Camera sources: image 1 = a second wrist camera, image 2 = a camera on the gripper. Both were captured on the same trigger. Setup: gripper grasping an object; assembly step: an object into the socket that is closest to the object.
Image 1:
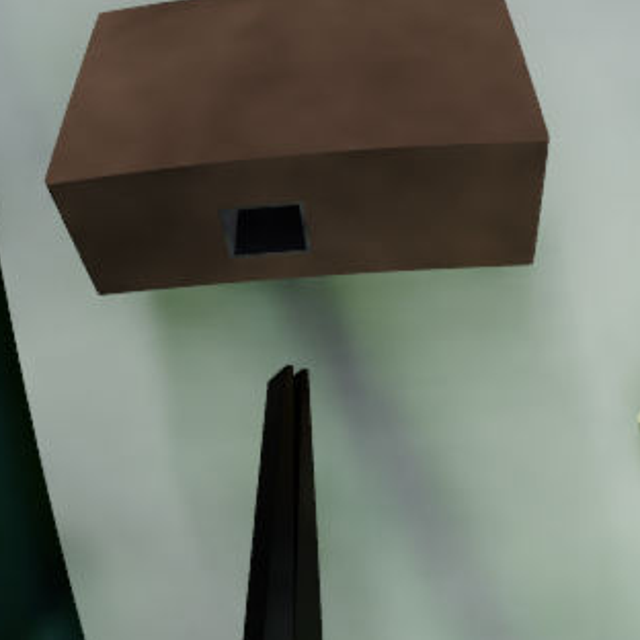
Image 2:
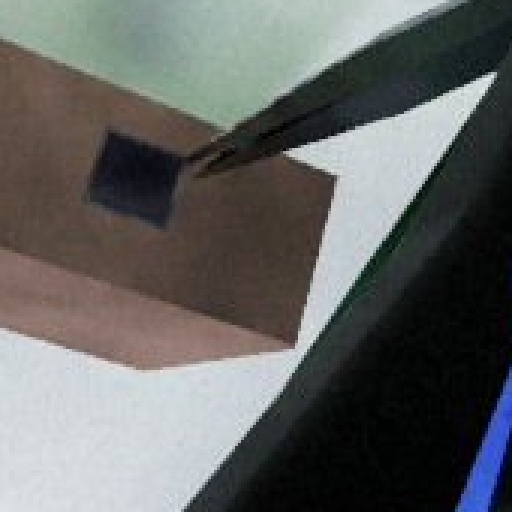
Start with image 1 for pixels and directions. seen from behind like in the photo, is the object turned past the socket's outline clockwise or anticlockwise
clockwise

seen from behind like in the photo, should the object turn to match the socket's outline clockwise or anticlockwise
anticlockwise

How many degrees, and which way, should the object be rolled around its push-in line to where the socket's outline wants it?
37° counterclockwise.

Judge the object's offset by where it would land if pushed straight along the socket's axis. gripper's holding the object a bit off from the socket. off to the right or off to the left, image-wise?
to the right

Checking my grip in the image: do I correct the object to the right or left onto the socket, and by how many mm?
Left, 3.4 mm

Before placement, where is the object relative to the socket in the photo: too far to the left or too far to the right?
It's too far to the right.

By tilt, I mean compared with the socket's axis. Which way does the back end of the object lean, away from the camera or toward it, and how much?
Away from the camera, 5 degrees.

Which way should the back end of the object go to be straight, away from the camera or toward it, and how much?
Toward the camera, 5 degrees.

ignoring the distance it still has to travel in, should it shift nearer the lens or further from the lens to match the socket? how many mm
further from the lens, 3.8 mm

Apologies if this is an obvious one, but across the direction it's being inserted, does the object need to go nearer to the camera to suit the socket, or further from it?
further
